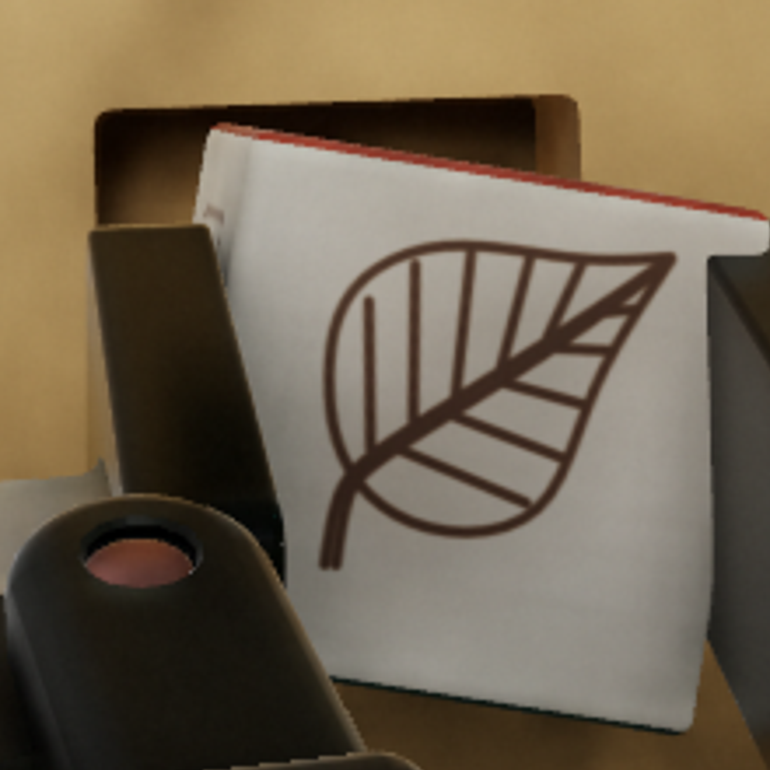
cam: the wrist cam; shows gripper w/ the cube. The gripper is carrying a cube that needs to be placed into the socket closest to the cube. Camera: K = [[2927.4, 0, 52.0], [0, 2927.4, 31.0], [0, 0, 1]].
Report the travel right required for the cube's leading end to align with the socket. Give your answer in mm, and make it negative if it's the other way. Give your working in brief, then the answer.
Leading end at [395, 380], socket at [343, 345]
Gap along the axis ≈ 5.4 mm
Pushed straight in, it lands at [385, 372]
Its miss has a component of 42.2 px right
Scale that way ≈ 14.64 px/mm
Offset = 42.2 / 14.64 = 2.9 mm
So: -2.9
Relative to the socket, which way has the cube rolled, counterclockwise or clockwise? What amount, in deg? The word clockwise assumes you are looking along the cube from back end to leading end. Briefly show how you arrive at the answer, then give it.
Across its leading end, its midline runs from [359, 605] to [430, 156]
Matched to the socket, that would run from [403, 607] to [387, 153]
So it's rolled about 11° clockwise
So: clockwise, 11°
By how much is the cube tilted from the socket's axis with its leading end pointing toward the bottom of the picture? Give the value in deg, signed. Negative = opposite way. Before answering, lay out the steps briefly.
Leading end at [395, 380]
30 mm back along its center line: [473, 436]
If it were straight, that would be at [459, 434]
The difference has a component of 2.3 px toward the bottom of the picture
At about 17.85 px/mm, that's 2.3 / 17.85 = 0.1 mm
Its back end leans asin(0.1 / 30) = 0° that way
So: 0
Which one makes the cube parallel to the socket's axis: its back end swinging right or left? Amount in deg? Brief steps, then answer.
Leading end at [395, 380]
30 mm back along its center line: [473, 436]
If it were straight, that would be at [459, 434]
The difference has a component of 13.3 px right
At about 17.79 px/mm, that's 13.3 / 17.79 = 0.7 mm
Its back end leans asin(0.7 / 30) = 1° that way, so its leading end points left
So: left, 1°
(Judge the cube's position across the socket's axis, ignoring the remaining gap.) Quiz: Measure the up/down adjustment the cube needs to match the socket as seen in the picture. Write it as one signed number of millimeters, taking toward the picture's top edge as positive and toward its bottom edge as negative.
+1.9 mm
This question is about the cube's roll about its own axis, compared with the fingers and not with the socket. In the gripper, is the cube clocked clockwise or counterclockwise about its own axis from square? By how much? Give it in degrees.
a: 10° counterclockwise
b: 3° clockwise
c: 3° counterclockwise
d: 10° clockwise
d
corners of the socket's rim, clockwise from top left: [90, 109], [578, 93], [596, 581], [107, 597]
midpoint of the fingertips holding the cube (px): [431, 382]
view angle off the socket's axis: 8°
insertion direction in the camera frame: [0.00, 0.02, 1.00]
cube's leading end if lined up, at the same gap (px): [351, 352]
